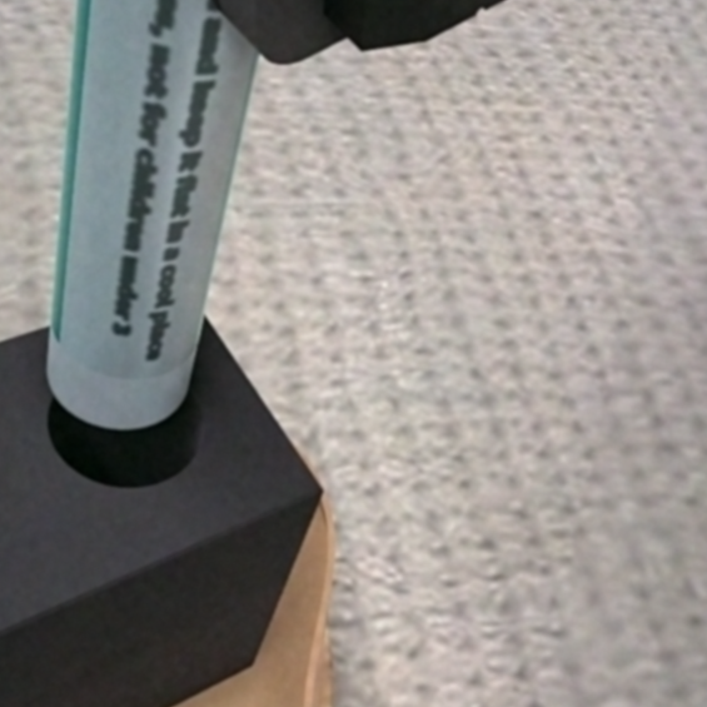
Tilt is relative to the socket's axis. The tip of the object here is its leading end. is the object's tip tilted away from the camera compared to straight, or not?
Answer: no
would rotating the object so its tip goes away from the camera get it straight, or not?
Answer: yes
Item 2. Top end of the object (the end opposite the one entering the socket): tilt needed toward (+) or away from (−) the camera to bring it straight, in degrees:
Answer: 3°
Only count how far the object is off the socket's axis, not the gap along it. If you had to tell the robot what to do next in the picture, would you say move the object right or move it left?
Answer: I'd say move it right.
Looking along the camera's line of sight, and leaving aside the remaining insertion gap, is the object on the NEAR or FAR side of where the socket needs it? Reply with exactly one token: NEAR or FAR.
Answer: FAR
